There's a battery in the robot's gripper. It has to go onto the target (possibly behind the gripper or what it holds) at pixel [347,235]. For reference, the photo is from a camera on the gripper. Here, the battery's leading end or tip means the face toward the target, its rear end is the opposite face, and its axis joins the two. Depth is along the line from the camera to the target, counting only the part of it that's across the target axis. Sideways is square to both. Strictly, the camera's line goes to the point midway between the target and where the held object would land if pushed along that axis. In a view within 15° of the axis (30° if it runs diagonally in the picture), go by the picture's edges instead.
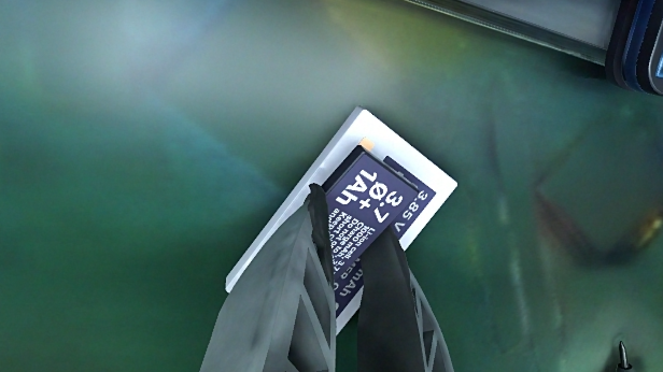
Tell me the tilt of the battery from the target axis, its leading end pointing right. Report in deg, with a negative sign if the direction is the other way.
-1
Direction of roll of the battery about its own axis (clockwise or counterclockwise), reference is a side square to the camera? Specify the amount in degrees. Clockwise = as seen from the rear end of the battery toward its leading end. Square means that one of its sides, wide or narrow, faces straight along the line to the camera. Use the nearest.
24° counterclockwise
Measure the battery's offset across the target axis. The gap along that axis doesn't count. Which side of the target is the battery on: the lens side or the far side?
the lens side
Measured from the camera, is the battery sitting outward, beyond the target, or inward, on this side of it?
Inward
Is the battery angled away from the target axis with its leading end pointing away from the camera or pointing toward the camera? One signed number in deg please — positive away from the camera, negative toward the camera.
-16
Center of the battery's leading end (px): [339, 218]
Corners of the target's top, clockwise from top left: [364, 106], [460, 184], [333, 342], [222, 292]
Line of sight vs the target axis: 31°
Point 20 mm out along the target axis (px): [361, 262]
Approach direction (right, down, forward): [-0.28, -0.31, 0.91]
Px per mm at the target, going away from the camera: 2.2
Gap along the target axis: 0.0073 m
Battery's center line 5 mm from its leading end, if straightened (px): [342, 224]
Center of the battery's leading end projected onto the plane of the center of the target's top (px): [335, 210]
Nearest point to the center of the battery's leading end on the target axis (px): [352, 244]
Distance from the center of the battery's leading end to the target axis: 0.0121 m
